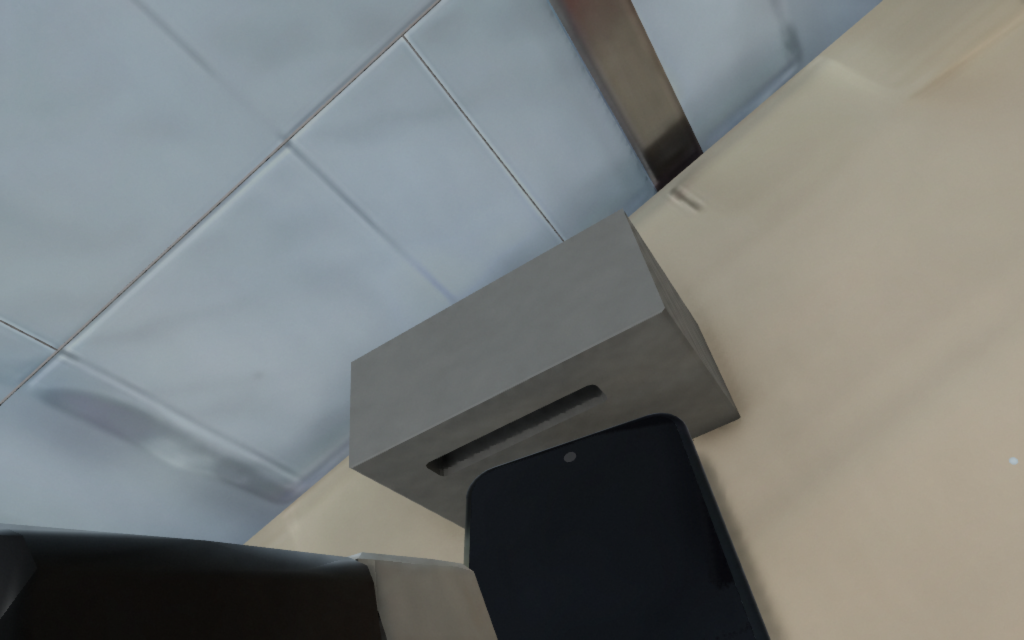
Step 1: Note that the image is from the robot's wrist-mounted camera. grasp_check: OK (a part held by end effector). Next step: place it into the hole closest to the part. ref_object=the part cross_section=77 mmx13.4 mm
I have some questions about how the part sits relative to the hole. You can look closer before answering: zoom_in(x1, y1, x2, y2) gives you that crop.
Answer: zoom_in(260, 50, 850, 640)
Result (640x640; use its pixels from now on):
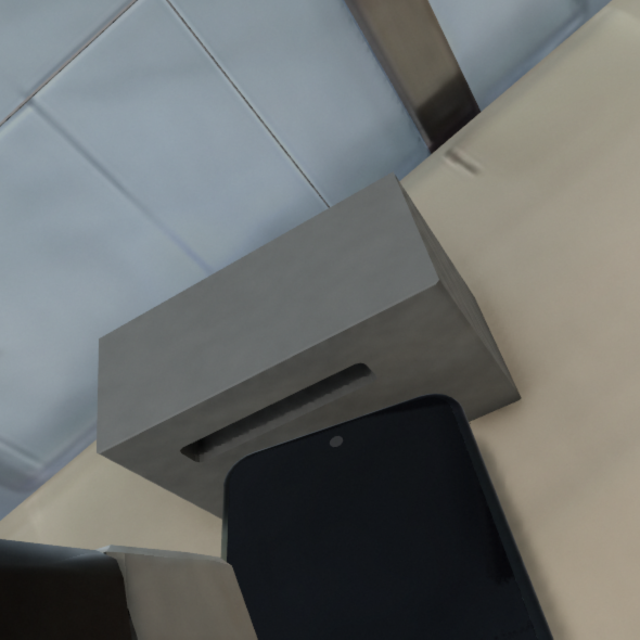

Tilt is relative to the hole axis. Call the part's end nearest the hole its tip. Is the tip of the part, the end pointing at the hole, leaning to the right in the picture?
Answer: Yes

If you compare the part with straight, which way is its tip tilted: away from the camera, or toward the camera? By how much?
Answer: Away from the camera, 17 degrees

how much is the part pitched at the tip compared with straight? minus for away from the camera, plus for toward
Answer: -17°

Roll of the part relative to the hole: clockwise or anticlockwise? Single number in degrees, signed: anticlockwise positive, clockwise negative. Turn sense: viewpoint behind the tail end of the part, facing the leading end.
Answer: -10

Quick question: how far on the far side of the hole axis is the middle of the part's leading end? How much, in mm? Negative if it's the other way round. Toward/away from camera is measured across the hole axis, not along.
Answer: -17.8

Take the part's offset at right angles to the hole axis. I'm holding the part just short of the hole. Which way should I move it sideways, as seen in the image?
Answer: Left.
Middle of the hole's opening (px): (275, 415)
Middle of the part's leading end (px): (340, 436)
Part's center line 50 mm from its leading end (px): (362, 570)
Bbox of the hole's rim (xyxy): [176, 360, 379, 464]
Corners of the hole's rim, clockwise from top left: (176, 450), (361, 360), (379, 378), (199, 464)
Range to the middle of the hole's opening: 25.9 cm
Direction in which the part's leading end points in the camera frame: [-0.03, -0.52, 0.85]
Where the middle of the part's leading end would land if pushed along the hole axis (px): (325, 375)
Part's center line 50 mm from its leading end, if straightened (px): (380, 596)
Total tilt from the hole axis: 17°
